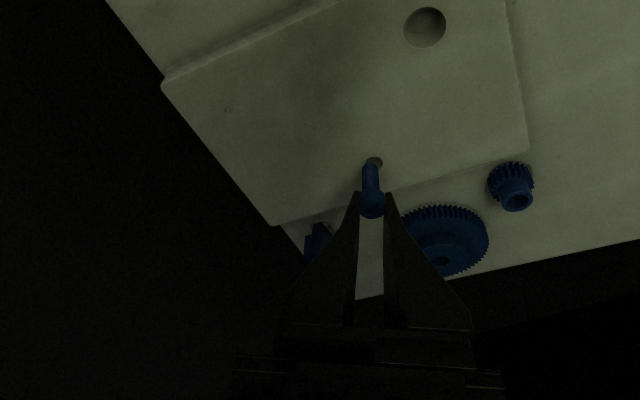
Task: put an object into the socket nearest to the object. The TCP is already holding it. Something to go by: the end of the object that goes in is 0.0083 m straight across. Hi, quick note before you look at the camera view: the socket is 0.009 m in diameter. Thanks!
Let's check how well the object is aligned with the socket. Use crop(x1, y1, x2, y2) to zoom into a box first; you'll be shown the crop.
crop(320, 120, 430, 230)
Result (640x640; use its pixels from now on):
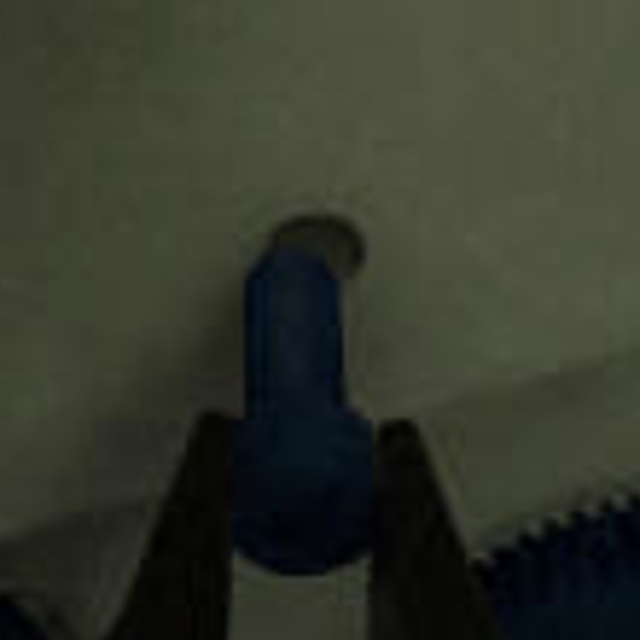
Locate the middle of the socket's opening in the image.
[314, 254]
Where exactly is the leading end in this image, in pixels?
[291, 286]
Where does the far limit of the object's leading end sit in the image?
[293, 322]
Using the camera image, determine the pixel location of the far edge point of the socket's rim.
[316, 292]
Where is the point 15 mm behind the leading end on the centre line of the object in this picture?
[297, 407]
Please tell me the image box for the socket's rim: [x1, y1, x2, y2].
[264, 215, 364, 292]
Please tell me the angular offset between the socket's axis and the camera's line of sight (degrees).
40
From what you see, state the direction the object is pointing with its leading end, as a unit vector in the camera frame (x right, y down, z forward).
[0.05, -0.71, 0.71]
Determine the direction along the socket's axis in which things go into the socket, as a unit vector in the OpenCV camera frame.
[0.05, -0.70, 0.71]
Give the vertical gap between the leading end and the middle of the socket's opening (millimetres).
10.1
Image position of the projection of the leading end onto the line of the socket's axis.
[319, 329]
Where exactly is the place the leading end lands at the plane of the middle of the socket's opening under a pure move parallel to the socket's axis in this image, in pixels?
[287, 211]
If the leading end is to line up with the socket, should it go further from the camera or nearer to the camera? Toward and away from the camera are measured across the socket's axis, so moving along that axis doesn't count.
further
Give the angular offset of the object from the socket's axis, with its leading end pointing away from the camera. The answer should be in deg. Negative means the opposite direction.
-1
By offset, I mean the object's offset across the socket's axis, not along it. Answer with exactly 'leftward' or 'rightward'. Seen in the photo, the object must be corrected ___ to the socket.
rightward
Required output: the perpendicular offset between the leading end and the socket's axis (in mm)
5.5
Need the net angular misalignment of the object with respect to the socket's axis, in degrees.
1
